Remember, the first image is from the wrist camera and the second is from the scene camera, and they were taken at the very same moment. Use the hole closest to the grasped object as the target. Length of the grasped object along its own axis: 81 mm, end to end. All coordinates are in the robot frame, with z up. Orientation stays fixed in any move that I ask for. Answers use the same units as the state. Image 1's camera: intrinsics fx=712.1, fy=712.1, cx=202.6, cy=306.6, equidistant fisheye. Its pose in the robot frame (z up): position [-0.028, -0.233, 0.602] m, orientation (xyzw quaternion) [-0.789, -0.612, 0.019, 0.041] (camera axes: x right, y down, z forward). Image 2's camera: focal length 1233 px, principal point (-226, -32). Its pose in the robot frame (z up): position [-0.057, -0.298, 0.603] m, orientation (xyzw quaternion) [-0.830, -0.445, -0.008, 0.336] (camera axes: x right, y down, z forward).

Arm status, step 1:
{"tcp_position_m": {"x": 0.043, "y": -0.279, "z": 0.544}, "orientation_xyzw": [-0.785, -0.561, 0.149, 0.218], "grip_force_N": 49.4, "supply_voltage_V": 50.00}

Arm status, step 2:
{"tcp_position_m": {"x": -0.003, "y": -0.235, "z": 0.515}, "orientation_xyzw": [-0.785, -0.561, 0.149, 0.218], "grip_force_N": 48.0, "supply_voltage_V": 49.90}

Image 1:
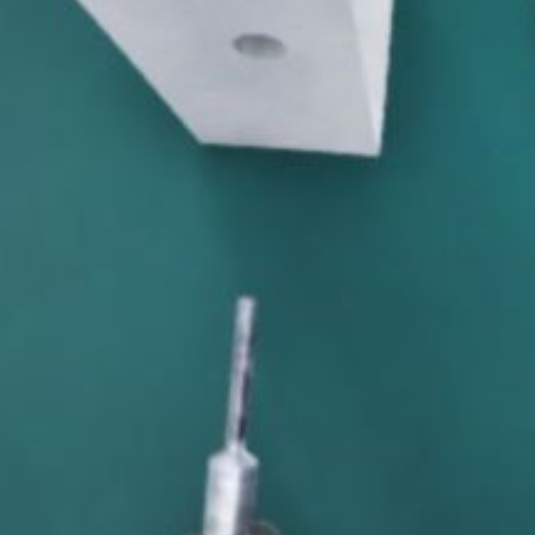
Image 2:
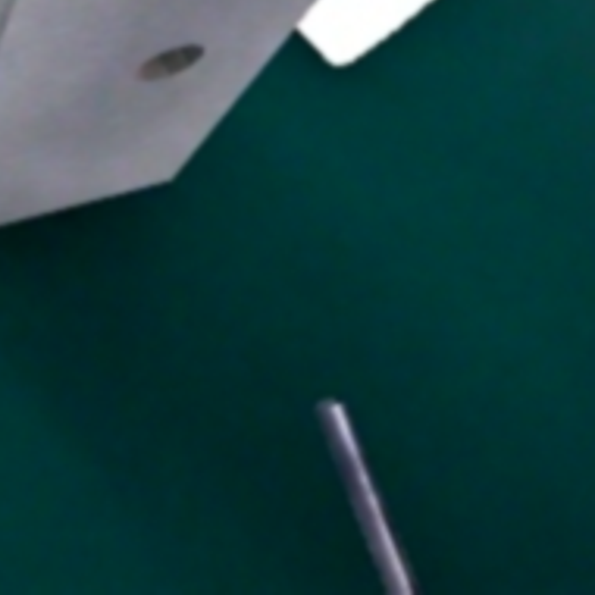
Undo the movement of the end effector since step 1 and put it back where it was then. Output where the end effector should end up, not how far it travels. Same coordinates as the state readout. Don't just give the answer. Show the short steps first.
Now at {"x": -0.003, "y": -0.235, "z": 0.515}
Move by {"x": 0.046, "y": -0.044, "z": 0.029}
x: -0.003 + 0.046 = 0.043
y: -0.235 - 0.044 = -0.279
z: 0.515 + 0.029 = 0.544
=> {"x": 0.043, "y": -0.279, "z": 0.544}

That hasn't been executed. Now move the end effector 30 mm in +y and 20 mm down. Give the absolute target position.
{"x": -0.003, "y": -0.205, "z": 0.495}

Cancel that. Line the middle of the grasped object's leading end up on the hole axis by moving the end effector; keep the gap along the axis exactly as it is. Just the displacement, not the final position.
{"x": -0.001, "y": -0.003, "z": 0.004}
